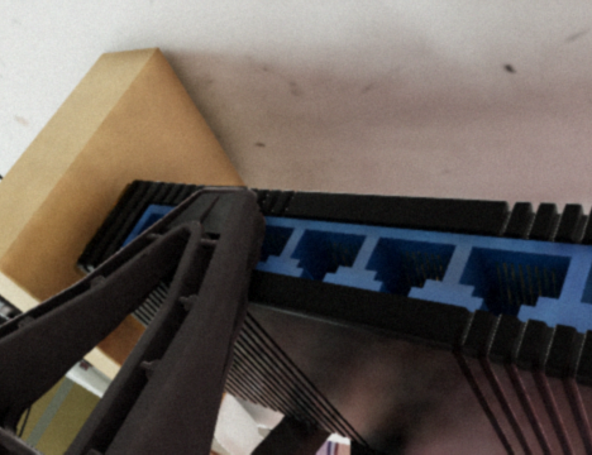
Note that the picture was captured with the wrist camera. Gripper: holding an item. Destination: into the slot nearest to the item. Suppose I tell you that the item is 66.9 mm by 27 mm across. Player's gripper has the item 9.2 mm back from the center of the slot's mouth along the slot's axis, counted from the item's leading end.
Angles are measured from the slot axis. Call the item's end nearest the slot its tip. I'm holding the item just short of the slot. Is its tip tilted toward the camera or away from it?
Away from the camera.
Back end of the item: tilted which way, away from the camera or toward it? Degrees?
Toward the camera, 6.0°
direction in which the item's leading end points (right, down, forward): [-0.69, -0.08, 0.71]
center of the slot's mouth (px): [166, 292]
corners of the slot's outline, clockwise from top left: [129, 180], [236, 310], [198, 384], [70, 267]
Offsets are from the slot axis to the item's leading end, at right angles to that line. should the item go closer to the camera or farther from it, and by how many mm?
farther from the camera, 5.8 mm
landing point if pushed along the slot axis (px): [154, 287]
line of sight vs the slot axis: 48.1°
